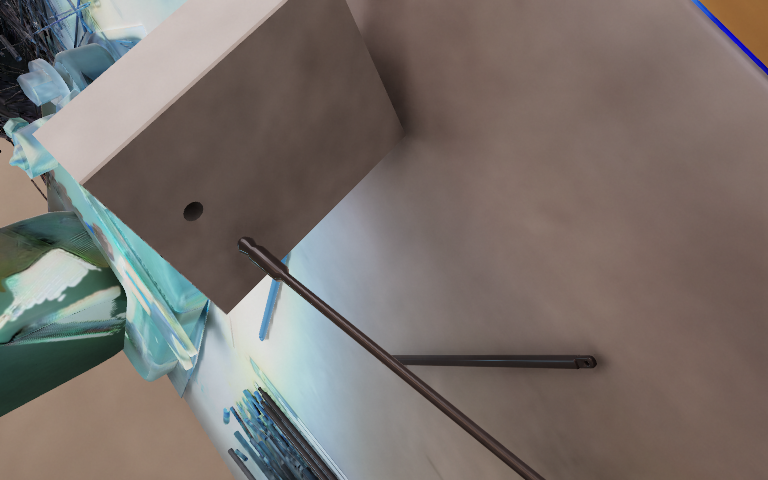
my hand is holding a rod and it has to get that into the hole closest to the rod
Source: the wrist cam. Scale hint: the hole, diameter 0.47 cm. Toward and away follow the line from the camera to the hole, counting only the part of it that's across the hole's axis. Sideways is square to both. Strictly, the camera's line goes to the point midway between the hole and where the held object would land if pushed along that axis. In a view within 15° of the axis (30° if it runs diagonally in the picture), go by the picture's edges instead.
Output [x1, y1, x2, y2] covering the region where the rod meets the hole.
[170, 170, 360, 360]
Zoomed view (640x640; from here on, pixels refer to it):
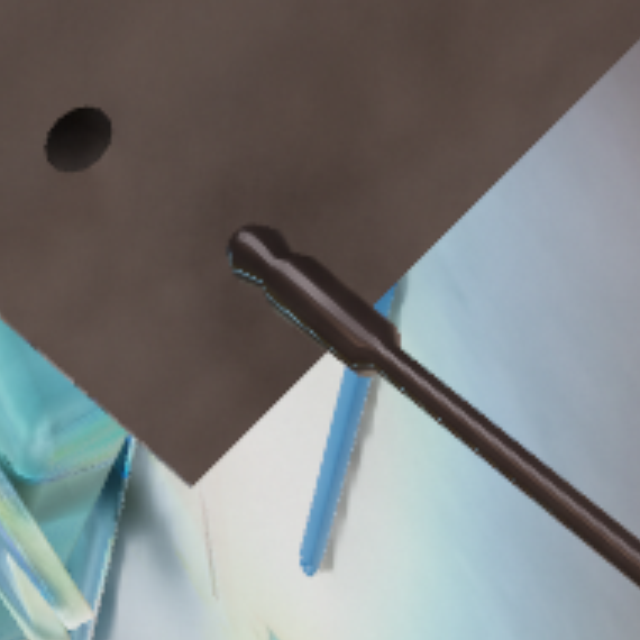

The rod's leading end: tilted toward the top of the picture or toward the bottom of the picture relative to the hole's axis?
down

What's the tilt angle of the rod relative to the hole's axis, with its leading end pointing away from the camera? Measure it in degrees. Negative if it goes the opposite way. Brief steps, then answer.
Leading end at [242, 241]
30 mm back along its center line: [564, 502]
If it were straight, that would be at [546, 507]
The difference has a component of 11.3 px further from the camera
At about 10.55 px/mm, that's 11.3 / 10.55 = 1.1 mm
Its tail end leans asin(1.1 / 30) = 2° that way, so its leading end points nearer to the camera
Final answer: -2

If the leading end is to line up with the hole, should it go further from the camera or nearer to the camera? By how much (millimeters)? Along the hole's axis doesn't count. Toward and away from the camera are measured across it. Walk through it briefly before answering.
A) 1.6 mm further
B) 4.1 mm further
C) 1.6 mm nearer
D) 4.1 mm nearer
Leading end at [242, 241], hole at [78, 139]
Gap along the axis ≈ 12.5 mm
Pushed straight in, it lands at [136, 149]
Its miss has a component of 48.9 px further from the camera
Scale that way ≈ 12.07 px/mm
Offset = 48.9 / 12.07 = 4.1 mm
Final answer: D

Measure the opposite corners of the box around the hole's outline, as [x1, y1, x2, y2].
[45, 106, 111, 172]

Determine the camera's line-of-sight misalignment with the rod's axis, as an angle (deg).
48°

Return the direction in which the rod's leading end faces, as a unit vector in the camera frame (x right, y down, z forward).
[-0.69, -0.47, 0.55]
